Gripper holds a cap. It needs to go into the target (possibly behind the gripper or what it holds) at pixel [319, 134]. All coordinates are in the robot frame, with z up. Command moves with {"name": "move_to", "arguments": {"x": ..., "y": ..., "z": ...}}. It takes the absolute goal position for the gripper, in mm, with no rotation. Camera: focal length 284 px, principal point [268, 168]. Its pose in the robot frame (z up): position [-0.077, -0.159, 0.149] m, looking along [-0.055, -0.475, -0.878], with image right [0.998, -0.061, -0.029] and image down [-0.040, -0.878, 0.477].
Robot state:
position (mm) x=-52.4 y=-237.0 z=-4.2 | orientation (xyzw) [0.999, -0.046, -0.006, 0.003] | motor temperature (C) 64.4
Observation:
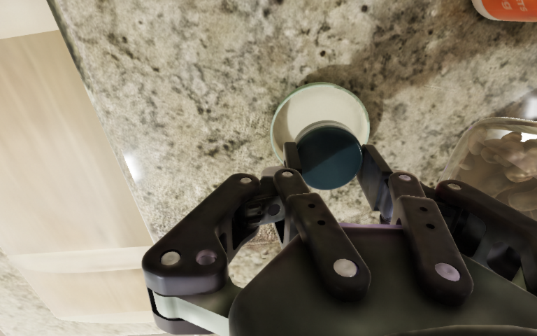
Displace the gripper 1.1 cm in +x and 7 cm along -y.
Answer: {"name": "move_to", "arguments": {"x": -41.4, "y": -307.0, "z": -4.2}}

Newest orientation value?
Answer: [0.999, -0.046, -0.006, 0.003]
